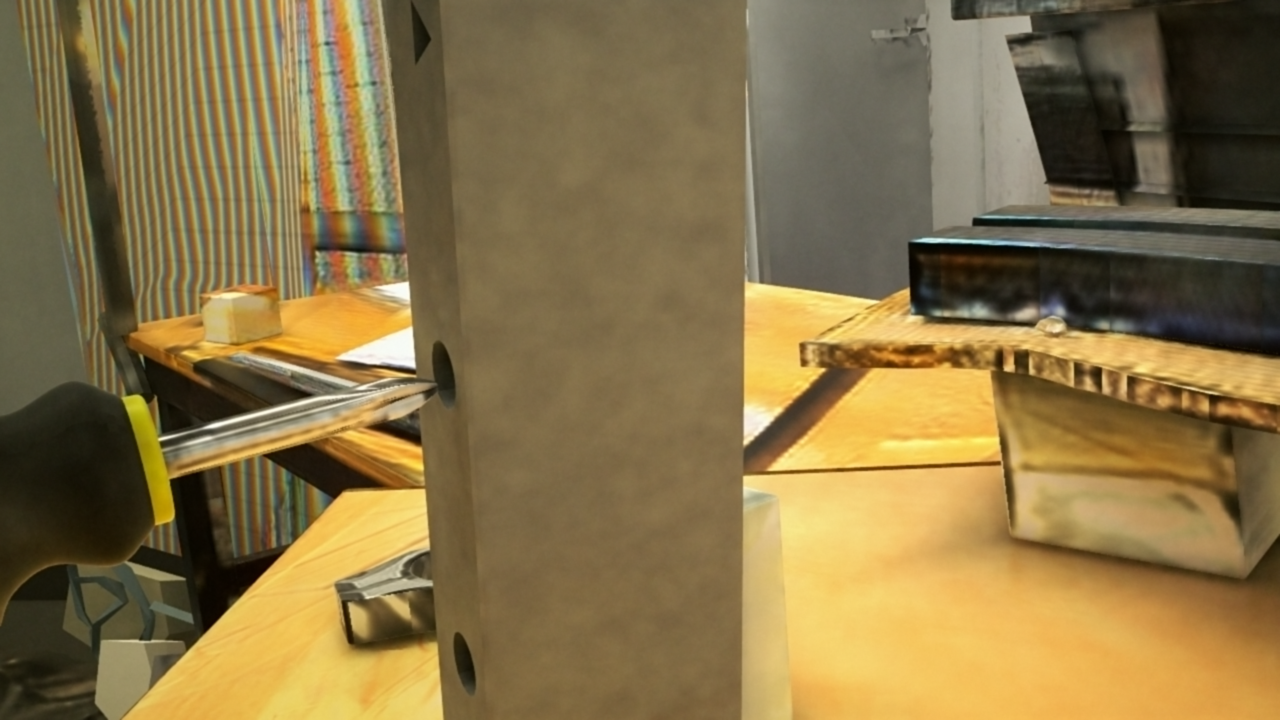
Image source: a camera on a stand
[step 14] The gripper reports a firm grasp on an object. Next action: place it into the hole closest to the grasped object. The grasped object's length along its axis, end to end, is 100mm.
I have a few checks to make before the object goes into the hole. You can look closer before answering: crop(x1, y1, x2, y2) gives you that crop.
crop(230, 210, 580, 560)
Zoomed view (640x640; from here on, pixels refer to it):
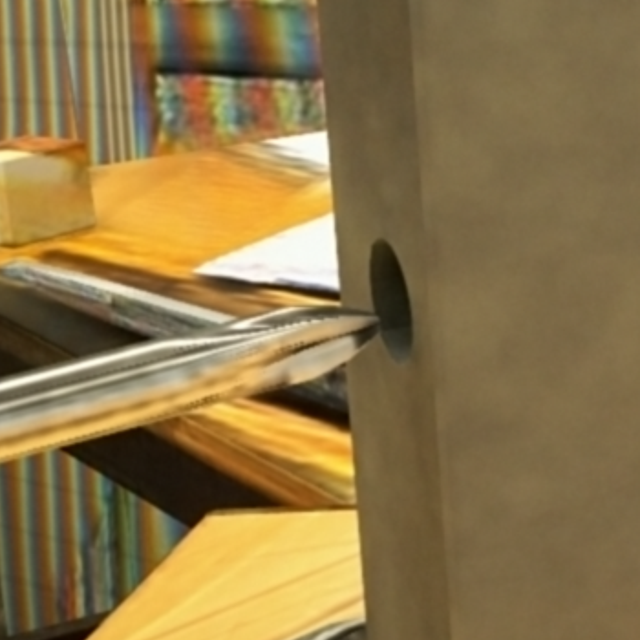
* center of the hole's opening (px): (390, 302)
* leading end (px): (377, 322)
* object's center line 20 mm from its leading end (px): (114, 391)
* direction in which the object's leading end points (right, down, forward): [0.89, -0.24, 0.39]
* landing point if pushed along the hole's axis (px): (410, 316)
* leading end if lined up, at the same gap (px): (358, 308)
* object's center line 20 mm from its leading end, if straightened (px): (111, 372)
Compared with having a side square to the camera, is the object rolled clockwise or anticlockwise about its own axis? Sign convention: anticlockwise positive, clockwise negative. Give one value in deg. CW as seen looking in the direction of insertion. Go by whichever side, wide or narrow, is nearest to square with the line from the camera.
-25
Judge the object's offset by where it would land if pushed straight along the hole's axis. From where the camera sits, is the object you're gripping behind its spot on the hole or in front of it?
In front
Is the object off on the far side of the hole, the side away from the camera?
No
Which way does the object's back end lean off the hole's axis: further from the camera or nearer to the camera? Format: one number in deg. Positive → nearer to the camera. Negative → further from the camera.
-1
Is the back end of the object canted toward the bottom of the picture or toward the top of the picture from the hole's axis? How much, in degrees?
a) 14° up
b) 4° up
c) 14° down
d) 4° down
d
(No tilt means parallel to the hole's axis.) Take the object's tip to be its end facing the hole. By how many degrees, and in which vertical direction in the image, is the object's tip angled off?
4° up
